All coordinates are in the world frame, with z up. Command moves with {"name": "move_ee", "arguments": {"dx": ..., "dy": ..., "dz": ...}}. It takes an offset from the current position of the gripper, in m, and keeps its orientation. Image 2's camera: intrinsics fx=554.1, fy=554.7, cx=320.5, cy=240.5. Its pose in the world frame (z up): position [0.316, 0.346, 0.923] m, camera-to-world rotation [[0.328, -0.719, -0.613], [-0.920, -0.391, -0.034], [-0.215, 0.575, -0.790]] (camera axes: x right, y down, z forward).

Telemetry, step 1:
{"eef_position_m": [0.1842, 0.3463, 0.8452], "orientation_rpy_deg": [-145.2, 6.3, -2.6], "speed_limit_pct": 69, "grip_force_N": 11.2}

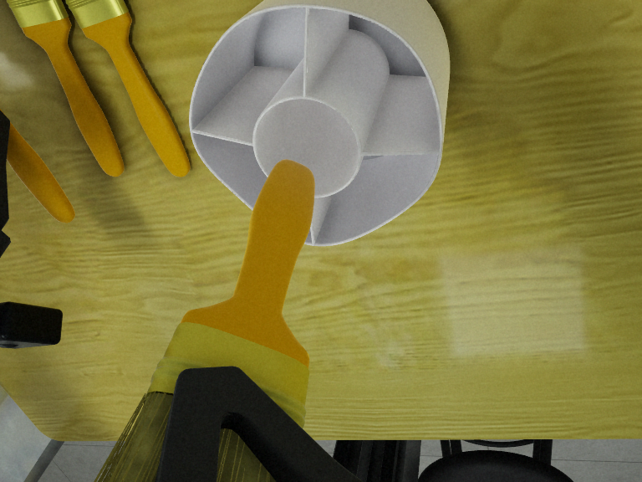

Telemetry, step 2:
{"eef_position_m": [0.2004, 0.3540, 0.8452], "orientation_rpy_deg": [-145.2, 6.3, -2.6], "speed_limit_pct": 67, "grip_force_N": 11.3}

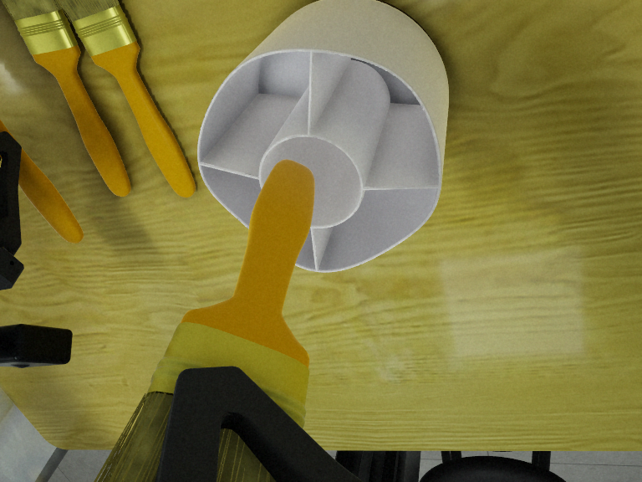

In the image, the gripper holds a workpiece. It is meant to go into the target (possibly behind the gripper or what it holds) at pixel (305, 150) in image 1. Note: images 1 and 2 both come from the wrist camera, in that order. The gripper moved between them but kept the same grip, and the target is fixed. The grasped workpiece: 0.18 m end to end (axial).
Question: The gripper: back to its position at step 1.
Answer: {"name": "move_ee", "arguments": {"dx": -0.0162, "dy": -0.0077, "dz": 0.0000}}

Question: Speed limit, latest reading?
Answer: 67%
